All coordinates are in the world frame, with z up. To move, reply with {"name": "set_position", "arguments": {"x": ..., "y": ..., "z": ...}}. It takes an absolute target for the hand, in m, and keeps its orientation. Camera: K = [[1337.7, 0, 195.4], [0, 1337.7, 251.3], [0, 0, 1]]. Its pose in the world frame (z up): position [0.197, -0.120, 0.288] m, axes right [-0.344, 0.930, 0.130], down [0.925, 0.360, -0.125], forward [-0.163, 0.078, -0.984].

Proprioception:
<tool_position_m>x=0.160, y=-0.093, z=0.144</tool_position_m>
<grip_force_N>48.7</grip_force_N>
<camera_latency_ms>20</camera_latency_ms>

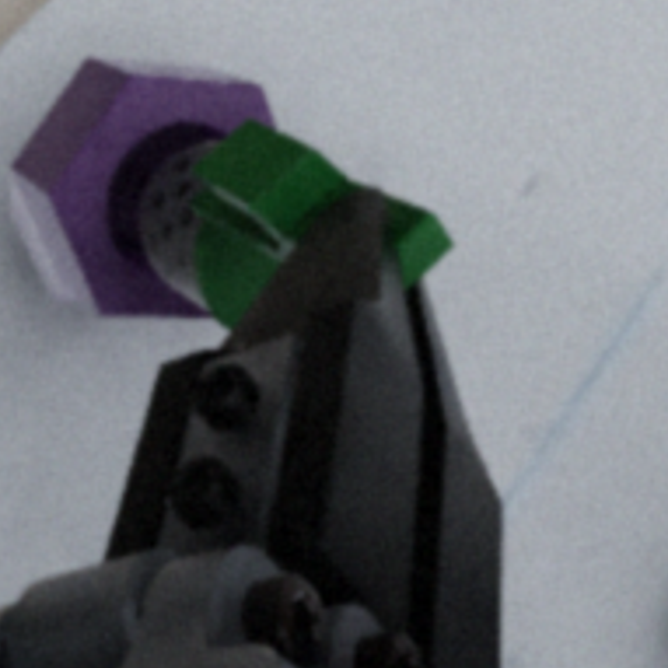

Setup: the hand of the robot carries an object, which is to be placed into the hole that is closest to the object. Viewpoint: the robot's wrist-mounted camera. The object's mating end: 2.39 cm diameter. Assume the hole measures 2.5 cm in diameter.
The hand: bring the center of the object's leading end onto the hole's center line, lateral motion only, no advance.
{"name": "set_position", "arguments": {"x": 0.160, "y": -0.095, "z": 0.145}}
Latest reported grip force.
48.7 N
